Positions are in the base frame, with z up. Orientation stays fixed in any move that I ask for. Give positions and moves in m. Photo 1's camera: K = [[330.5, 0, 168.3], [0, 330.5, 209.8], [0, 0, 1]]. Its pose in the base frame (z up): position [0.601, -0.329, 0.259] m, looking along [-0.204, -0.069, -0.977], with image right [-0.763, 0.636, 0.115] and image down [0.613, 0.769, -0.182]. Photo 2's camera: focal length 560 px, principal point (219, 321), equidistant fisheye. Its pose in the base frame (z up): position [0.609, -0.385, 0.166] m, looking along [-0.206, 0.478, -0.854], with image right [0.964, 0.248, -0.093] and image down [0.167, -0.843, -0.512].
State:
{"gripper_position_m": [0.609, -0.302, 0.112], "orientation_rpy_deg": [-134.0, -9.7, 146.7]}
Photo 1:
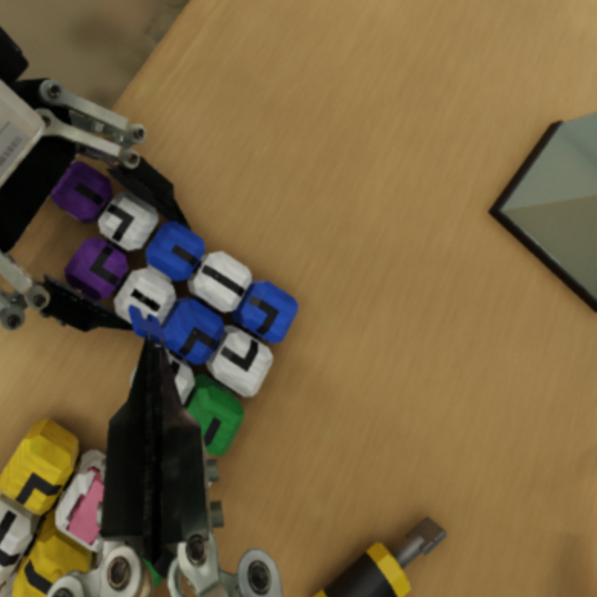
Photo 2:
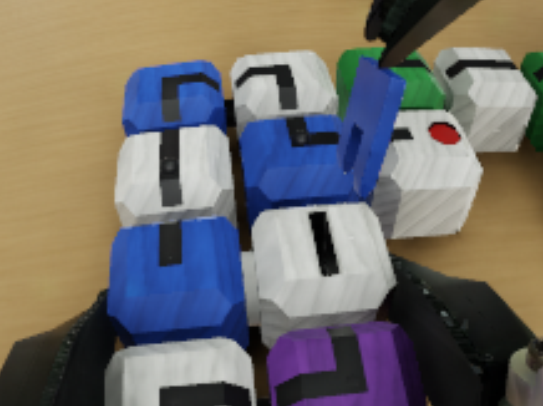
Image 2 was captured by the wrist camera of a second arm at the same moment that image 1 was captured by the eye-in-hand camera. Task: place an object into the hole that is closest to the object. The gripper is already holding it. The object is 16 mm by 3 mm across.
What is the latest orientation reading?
[-134.0, -9.7, 146.7]
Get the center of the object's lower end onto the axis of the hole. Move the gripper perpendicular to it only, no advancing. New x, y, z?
[0.605, -0.303, 0.112]
